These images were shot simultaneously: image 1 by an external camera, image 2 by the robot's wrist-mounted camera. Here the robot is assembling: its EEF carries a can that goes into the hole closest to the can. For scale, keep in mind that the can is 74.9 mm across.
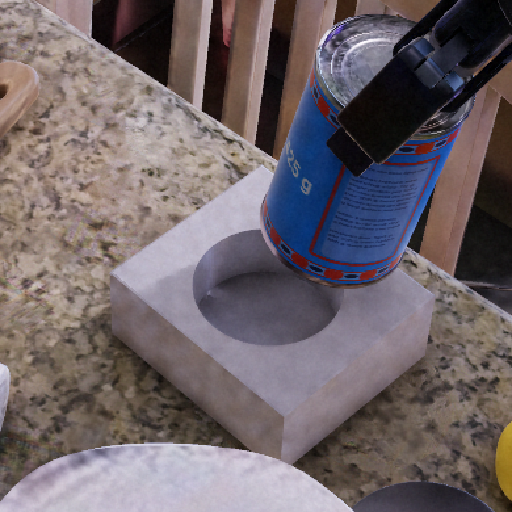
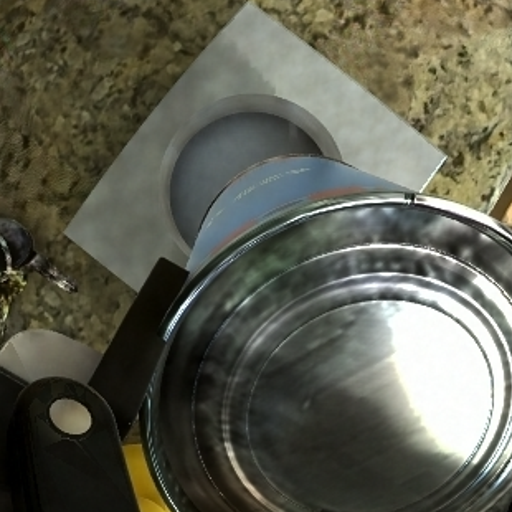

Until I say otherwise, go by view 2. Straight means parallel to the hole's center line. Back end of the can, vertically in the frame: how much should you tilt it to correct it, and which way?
11.0°, up

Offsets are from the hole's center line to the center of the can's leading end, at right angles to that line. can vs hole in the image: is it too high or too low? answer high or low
low

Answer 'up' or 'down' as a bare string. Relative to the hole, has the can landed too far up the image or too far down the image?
down

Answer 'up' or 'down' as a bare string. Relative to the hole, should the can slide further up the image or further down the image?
up

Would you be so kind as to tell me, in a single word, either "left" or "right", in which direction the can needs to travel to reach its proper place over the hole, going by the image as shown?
left

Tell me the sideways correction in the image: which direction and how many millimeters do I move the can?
Left, 16.6 mm
